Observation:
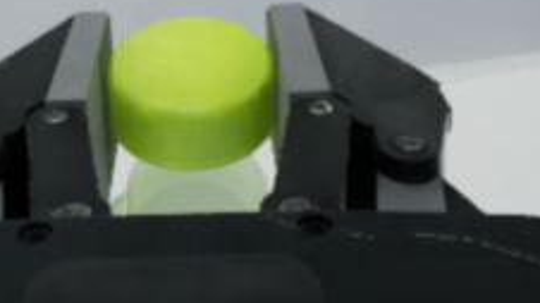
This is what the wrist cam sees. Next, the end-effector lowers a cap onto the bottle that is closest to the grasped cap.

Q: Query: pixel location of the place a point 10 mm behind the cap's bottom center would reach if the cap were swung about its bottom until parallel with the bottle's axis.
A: (193, 79)

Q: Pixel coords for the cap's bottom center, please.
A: (192, 114)

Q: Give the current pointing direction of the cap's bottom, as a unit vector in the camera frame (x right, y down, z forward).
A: [0.07, 0.88, 0.47]

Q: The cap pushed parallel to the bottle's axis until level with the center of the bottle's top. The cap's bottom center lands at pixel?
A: (192, 138)

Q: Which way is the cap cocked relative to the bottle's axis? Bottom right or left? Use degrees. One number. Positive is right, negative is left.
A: 4

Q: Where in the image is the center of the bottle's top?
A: (197, 191)

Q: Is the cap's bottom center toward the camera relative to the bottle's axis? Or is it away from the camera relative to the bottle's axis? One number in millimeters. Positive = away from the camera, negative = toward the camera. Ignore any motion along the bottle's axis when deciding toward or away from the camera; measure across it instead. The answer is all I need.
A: 11.2

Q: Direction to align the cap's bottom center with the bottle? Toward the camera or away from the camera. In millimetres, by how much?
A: 11.2 mm toward

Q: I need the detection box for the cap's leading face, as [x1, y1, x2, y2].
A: [110, 65, 275, 170]

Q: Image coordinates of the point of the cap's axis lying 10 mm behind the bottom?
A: (189, 69)

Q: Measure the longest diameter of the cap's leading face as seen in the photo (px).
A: 165

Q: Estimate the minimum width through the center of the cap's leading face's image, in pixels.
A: 105

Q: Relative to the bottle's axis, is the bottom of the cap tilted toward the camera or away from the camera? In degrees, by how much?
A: 15 degrees toward

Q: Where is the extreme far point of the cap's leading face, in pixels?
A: (195, 65)

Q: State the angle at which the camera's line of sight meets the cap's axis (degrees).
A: 51

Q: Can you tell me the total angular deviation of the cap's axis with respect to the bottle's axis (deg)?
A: 15
